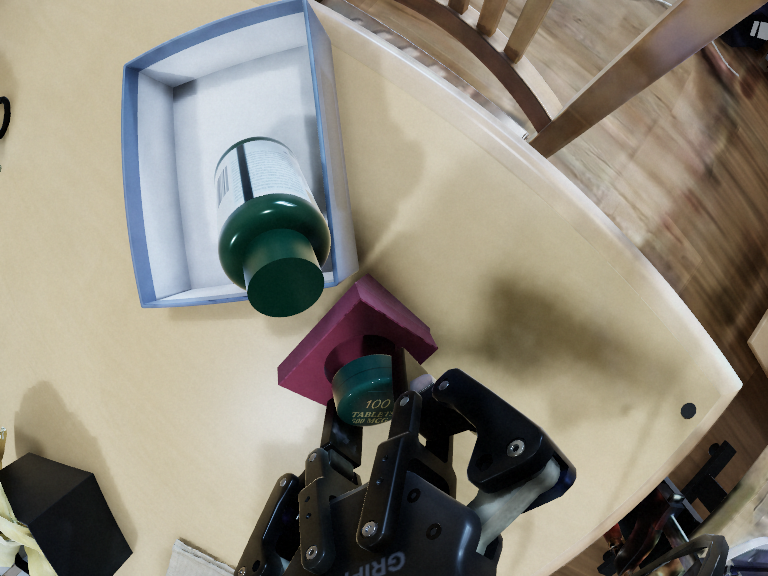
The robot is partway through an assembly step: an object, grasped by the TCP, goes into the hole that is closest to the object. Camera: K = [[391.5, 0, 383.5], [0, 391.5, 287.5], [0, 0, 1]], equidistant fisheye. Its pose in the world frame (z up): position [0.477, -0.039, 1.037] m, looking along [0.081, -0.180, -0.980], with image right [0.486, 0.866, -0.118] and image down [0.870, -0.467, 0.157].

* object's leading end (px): x=368, y=378
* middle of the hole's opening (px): x=362, y=365
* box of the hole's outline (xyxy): [324, 334, 400, 392]
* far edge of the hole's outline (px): x=370, y=390
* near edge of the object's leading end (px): x=361, y=356
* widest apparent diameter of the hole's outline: 78 px
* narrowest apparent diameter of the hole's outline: 55 px
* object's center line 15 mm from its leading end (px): x=376, y=402
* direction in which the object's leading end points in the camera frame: [-0.28, -0.62, 0.74]
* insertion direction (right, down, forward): [-0.24, -0.52, 0.82]
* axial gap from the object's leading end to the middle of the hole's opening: 11 mm
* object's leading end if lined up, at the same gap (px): x=367, y=379
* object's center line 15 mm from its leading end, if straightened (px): x=374, y=399
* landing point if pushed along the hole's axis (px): x=364, y=364

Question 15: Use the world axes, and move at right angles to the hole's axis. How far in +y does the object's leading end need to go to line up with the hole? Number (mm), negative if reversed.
-1

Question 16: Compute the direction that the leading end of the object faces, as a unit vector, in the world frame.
[-0.61, -0.08, -0.79]

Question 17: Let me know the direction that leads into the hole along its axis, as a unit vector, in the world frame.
[-0.50, -0.11, -0.86]

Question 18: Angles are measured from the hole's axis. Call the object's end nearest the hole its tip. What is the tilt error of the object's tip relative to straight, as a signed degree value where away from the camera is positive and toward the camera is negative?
-8°

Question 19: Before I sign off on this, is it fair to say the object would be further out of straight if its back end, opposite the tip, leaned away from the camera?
Yes

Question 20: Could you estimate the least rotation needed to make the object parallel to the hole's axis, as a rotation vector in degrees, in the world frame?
[-1, -8, 2]

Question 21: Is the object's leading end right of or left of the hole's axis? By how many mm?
right, 1 mm

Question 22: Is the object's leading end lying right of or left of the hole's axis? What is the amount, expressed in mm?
right, 1 mm
